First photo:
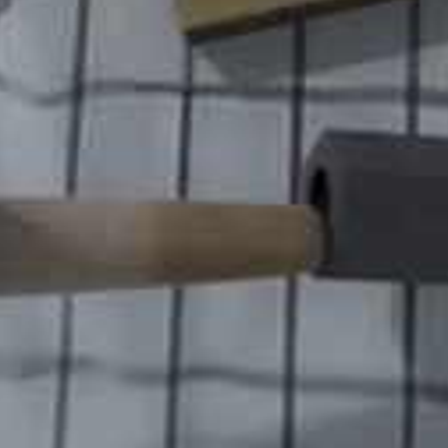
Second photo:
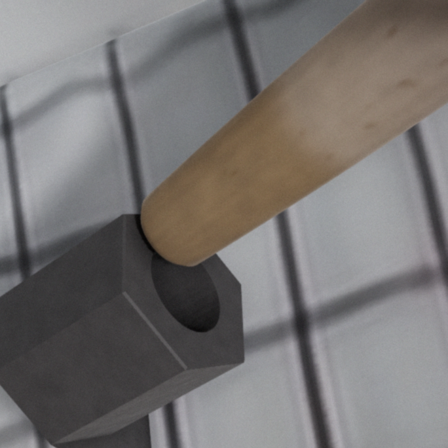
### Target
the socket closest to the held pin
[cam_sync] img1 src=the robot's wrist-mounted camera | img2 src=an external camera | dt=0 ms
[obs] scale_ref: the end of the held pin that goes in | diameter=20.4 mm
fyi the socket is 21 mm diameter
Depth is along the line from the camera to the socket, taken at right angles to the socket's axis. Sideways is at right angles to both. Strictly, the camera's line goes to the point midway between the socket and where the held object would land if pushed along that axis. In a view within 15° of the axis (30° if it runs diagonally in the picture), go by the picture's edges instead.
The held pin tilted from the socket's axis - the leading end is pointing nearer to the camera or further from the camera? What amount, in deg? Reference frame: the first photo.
2° further

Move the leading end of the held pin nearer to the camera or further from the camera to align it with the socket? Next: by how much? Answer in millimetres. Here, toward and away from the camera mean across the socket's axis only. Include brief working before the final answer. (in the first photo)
The first photo: leading end at [319, 239], socket at [318, 203]
The second photo: leading end at [163, 237], socket at [185, 287]
Let g be the gap along the axis, d the offset away from the first photo's camera, and s the offset downward in the first photo
s ≈ 9.6 mm
In the first photo it looks -0.7 mm out along the axis: 0.96 g + 0.28 d - 0.01 s = -0.7
In the second photo it looks -11.9 mm across the axis (down is positive): 0.64 d - 0.77 s = -11.9
Solving: g = 1.4 mm, d = -7.0 mm
So: 7.0 mm further

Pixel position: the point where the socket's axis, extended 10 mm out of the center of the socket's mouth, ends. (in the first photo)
[282, 201]

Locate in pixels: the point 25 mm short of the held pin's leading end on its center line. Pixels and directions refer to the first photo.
[226, 241]

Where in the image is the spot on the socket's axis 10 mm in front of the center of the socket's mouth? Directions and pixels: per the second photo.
[219, 267]

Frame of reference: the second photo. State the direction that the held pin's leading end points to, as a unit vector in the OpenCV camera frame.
[-0.62, 0.49, 0.61]

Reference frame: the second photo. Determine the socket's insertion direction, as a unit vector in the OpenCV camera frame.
[-0.65, 0.42, 0.64]

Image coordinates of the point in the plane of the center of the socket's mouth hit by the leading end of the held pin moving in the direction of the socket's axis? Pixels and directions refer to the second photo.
[159, 239]

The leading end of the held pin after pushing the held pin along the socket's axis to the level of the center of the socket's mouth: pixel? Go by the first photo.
[323, 239]

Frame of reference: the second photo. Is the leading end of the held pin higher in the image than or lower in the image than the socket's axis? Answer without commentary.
Higher
